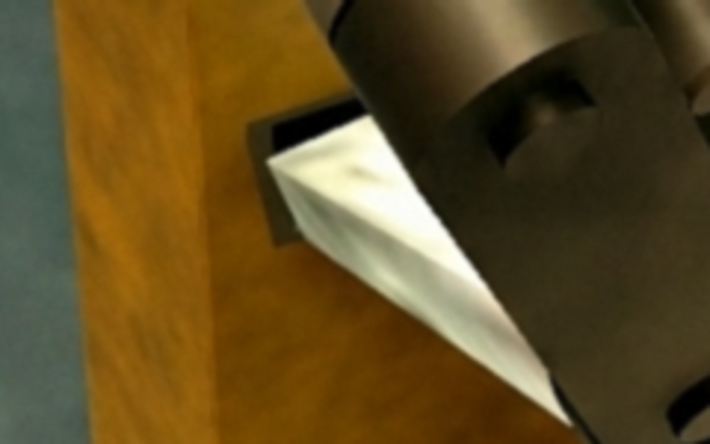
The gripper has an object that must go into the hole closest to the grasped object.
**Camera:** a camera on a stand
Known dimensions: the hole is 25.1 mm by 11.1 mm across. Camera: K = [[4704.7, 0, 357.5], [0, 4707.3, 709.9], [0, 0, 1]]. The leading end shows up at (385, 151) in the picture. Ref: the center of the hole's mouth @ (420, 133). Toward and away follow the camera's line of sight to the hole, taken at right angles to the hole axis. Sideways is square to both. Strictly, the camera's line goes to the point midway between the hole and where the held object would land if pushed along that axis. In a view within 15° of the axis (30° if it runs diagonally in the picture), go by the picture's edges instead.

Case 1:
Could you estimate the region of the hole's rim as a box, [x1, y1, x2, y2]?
[272, 35, 564, 231]
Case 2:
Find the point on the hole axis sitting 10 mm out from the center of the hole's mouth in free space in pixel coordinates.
(480, 208)
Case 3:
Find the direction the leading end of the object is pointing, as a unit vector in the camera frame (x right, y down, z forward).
[-0.51, -0.40, 0.76]
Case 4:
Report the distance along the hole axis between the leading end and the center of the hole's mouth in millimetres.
4.1 mm
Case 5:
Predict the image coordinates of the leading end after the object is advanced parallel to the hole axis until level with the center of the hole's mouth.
(361, 120)
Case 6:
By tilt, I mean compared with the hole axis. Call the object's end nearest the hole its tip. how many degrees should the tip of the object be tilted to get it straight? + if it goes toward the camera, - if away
+10°
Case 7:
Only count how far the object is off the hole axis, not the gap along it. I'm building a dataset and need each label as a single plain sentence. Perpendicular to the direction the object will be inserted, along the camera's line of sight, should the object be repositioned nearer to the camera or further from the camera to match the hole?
It should be repositioned further from the camera.
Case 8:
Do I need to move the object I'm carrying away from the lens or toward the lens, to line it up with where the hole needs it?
I need to move it away from the lens.
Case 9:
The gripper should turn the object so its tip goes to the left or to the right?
So the tip goes to the right.
